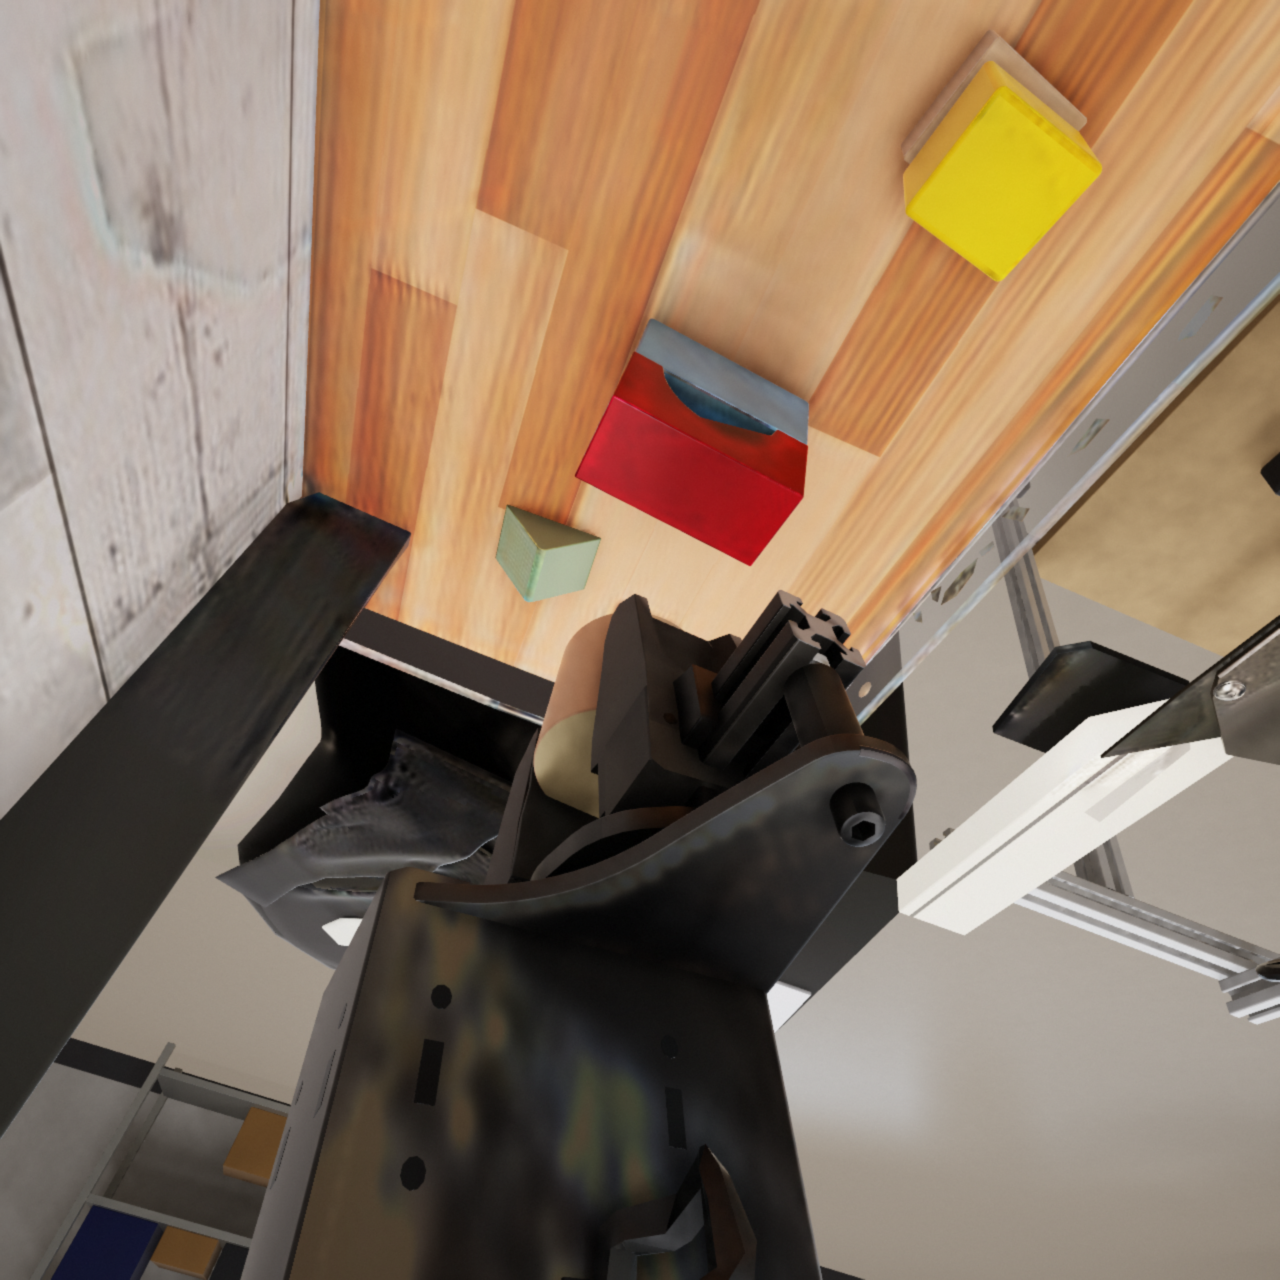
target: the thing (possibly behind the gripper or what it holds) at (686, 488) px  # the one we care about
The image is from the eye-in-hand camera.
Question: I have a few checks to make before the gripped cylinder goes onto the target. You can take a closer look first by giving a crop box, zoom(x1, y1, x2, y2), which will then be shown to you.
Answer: zoom(490, 90, 1120, 720)
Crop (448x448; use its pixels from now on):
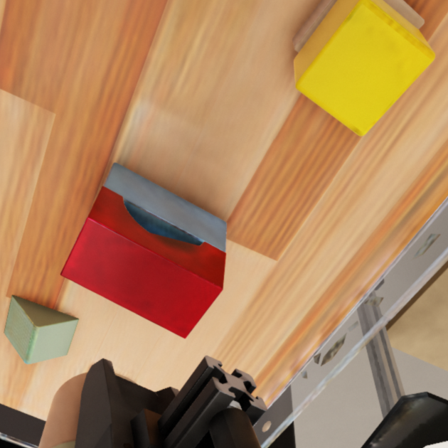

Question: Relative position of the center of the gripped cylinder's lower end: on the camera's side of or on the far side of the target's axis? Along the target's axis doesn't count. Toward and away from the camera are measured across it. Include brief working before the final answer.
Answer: Leading end at x=102, y=413, target at x=139, y=283
Gap along the axis ≈ 83.0 mm
Pushed straight on, it lands at x=142, y=262
Its miss has a component of 20.7 px towards the camera
Scale that way ≈ 2.19 px/mm
Offset = 20.7 / 2.19 = 9.5 mm
Final answer: camera's side

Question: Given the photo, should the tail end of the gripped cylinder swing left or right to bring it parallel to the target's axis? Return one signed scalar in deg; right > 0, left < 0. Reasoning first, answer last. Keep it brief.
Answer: Leading end at x=102, y=413
10 mm back along its center line: x=98, y=435
If it were straight, that would be at x=95, y=439
The difference has a component of 2.0 px right
At about 3.71 px/mm, that's 2.0 / 3.71 = 0.5 mm
Its tail end leans asin(0.5 / 10) = 3° that way, so its leading end points left
Final answer: -3

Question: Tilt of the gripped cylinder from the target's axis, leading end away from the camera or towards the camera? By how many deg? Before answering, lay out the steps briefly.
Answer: If it were straight, the gripped cylinder would be seen about 47° from end-on
It's seen about 38° from end-on
Its tail end leans 47 - 38 = 9° towards the camera, so its leading end points away from the camera
Final answer: 9 degrees away
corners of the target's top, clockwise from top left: x=87, y=218, x=224, y=289, x=185, y=339, x=59, y=277
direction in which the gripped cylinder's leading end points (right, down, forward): [0.10, -0.58, 0.81]
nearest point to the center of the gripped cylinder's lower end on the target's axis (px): x=100, y=435
